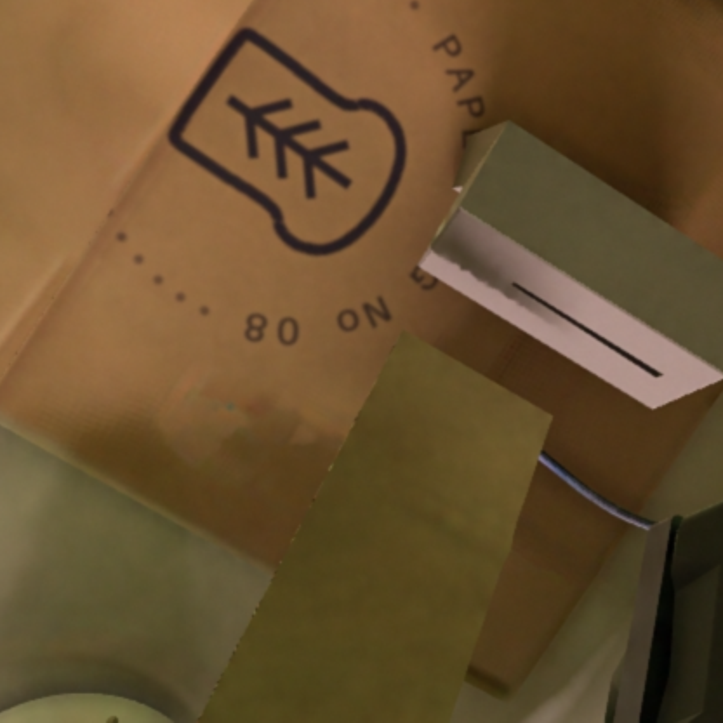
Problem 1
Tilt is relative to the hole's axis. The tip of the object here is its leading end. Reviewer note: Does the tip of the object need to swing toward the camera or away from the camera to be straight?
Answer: The tip needs to swing 15° toward the camera.
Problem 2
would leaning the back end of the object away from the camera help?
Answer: yes
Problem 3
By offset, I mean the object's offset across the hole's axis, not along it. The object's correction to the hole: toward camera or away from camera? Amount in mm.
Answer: Toward camera, 4.0 mm.
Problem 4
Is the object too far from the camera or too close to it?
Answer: Too far from the camera, by 4.0 mm.
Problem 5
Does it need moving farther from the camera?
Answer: No.
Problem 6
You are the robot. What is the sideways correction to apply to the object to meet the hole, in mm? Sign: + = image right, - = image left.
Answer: +20.6 mm
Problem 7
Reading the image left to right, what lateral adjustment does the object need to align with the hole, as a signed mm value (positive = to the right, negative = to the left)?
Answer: +20.6 mm
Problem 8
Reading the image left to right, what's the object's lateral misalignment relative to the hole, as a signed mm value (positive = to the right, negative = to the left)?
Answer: -20.6 mm
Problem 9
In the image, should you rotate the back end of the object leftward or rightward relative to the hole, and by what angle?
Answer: Leftward, 4°
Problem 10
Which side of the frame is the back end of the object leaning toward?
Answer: Right
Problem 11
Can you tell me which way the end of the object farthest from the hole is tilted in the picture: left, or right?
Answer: Right
